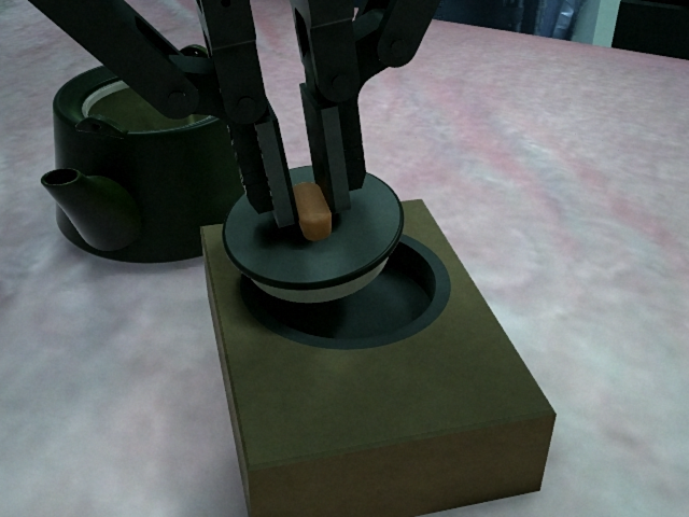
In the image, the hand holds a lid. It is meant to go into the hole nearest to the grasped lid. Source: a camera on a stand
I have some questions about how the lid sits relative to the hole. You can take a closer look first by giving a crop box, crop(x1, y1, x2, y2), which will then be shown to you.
crop(70, 60, 440, 430)
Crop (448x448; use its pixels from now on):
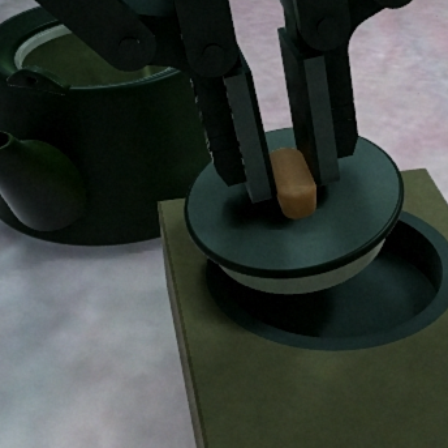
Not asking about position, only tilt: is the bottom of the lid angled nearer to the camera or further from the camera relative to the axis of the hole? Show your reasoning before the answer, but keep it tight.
If it were straight, the lid would be seen about 55° from end-on
It's seen about 47° from end-on
Its upper end leans 55 - 47 = 8° nearer to the camera, so its bottom points further from the camera
Final answer: further
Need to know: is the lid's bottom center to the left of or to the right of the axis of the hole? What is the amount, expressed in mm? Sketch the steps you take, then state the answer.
Bottom at [299, 230], hole at [333, 266]
Gap along the axis ≈ 6.8 mm
Pushed straight in, it lands at [299, 250]
Its miss has a component of 33.8 px to the left
Scale that way ≈ 3.62 px/mm
Offset = 33.8 / 3.62 = 9.3 mm
Final answer: 9.3 mm left
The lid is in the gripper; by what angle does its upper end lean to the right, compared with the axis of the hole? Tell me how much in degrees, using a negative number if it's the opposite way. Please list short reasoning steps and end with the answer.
Bottom at [299, 230]
20 mm back along its center line: [290, 174]
If it were straight, that would be at [298, 167]
The difference has a component of 7.8 px to the left
At about 3.8 px/mm, that's 7.8 / 3.8 = 2.1 mm
Its upper end leans asin(2.1 / 20) = 6° that way, so its bottom points to the right
Final answer: -6
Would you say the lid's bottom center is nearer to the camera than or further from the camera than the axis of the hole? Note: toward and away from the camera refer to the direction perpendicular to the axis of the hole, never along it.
further
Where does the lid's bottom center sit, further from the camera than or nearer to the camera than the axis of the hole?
further
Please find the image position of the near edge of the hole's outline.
[335, 338]
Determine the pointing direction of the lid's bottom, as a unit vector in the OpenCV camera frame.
[0.09, 0.72, 0.69]
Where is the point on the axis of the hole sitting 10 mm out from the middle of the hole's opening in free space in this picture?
[333, 236]
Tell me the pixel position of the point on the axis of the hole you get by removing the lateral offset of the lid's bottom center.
[333, 245]
